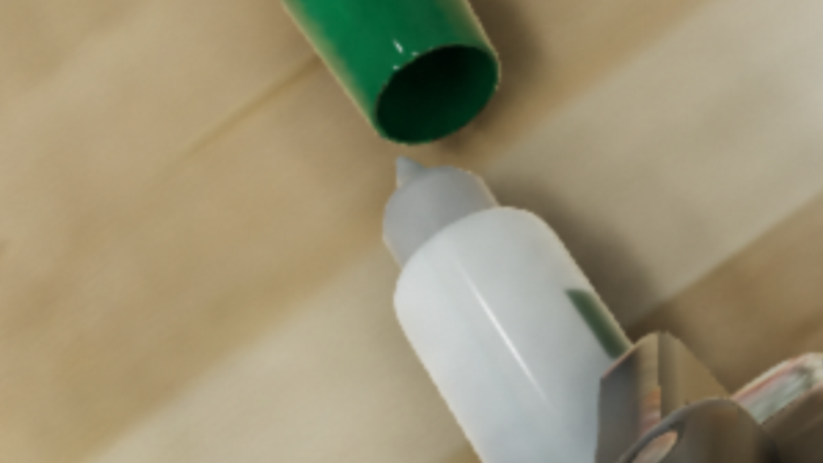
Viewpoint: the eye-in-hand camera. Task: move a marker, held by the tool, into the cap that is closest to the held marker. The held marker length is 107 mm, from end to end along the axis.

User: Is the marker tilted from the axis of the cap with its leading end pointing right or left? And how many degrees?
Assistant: Left, 2 degrees
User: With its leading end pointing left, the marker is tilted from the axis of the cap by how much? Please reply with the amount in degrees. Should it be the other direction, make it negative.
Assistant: 2
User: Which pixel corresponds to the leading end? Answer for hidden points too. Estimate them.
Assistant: (400, 159)
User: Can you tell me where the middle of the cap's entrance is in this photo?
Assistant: (436, 94)
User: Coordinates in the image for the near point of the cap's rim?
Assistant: (415, 57)
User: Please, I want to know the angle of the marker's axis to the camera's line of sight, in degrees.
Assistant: 54 degrees
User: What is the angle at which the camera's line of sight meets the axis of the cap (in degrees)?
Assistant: 52 degrees
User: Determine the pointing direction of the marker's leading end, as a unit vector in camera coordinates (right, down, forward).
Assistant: [-0.52, -0.72, 0.47]
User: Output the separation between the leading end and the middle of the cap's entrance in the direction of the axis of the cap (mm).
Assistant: 4.6 mm
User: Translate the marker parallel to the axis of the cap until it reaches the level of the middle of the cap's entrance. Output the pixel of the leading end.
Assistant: (382, 129)
